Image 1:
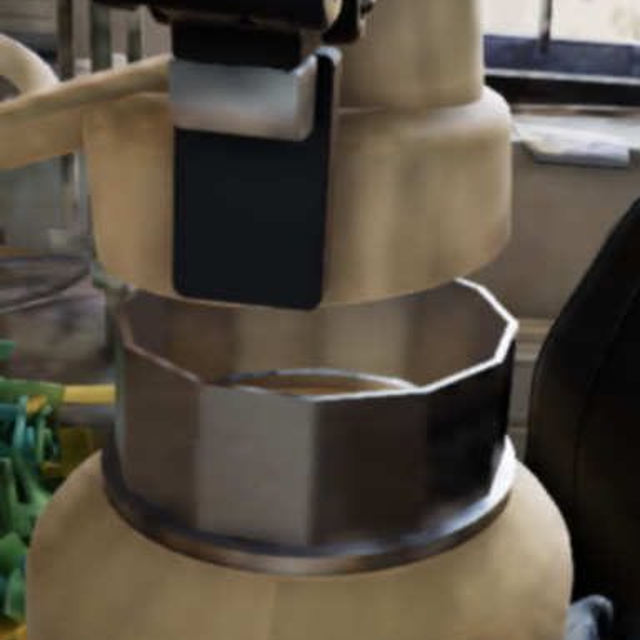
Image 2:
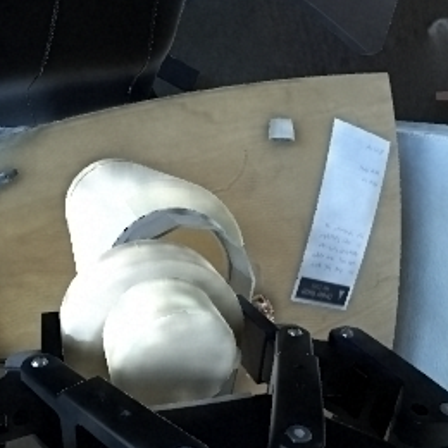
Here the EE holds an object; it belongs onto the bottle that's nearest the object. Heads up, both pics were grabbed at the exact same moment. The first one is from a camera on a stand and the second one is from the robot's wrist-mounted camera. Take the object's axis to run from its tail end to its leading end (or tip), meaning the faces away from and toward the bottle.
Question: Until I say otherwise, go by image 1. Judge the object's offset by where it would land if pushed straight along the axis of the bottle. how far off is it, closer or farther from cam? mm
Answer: farther, 21 mm
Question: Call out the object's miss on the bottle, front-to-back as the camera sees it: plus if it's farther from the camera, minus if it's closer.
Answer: +21 mm
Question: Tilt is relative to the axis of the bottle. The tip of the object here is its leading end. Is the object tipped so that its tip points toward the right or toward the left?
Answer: Its tip points toward the right.
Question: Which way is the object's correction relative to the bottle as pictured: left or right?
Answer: Right
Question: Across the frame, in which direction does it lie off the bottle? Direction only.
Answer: left
